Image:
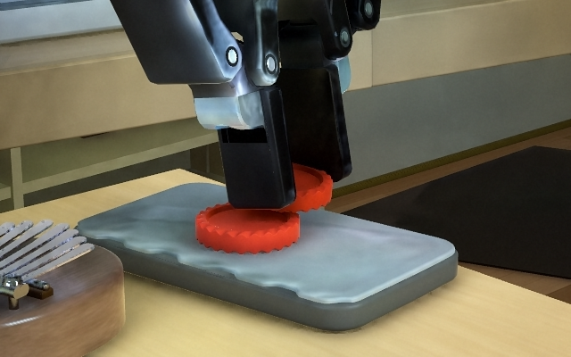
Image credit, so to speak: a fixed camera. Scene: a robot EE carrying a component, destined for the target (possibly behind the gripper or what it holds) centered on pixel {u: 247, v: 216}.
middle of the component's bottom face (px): (280, 195)
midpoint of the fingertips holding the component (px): (294, 195)
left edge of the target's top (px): (195, 216)
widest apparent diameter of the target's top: 103 px
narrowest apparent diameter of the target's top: 34 px
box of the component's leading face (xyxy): [230, 178, 330, 213]
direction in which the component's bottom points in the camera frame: [-0.07, 0.94, 0.33]
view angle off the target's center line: 71 degrees
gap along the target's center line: 2 mm
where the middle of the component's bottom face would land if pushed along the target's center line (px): (280, 202)
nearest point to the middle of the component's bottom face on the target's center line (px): (247, 209)
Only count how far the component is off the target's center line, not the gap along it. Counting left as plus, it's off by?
-10 mm
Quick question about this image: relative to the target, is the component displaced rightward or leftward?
It's displaced rightward.
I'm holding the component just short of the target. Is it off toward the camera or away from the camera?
It's off away from the camera.
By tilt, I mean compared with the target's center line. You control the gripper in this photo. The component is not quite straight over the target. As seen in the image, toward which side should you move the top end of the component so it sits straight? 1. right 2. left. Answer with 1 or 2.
2
